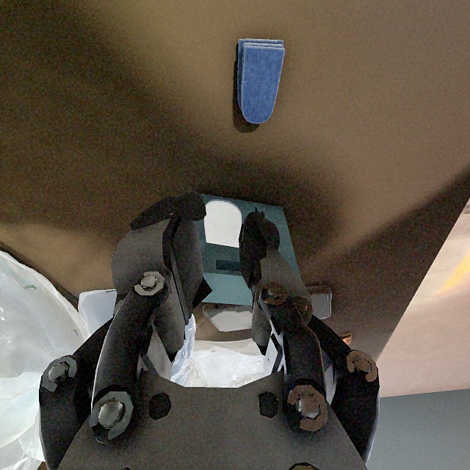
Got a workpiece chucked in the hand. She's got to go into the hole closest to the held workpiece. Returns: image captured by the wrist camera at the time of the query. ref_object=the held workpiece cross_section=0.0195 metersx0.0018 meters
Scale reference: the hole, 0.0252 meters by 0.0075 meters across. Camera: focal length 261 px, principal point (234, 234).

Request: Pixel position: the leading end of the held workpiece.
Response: (223, 244)
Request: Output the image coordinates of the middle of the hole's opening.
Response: (235, 266)
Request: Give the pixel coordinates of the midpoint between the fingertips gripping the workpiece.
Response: (223, 223)
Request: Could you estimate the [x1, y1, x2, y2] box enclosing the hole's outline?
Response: [215, 259, 254, 272]
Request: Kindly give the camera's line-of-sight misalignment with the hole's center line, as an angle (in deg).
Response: 38°
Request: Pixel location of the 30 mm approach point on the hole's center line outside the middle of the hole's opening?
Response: (249, 236)
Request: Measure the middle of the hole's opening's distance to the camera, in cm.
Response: 16.9 cm
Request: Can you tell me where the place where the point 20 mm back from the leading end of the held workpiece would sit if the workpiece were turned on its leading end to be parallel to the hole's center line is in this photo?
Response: (232, 219)
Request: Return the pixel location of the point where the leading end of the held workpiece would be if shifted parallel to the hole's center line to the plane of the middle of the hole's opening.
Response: (214, 268)
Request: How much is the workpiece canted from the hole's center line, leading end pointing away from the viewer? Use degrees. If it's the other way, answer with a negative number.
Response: 13
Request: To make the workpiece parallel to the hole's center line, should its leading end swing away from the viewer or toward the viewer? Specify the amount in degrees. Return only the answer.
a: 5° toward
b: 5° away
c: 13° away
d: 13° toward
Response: d
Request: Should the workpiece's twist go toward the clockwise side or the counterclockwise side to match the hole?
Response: counterclockwise
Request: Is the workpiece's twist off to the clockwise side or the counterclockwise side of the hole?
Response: clockwise
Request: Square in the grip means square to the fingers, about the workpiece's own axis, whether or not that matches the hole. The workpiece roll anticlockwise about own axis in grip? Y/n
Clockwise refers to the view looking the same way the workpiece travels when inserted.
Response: no
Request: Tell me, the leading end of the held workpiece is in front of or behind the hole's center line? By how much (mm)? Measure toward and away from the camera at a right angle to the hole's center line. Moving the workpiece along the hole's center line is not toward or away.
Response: in front, 7.7 mm
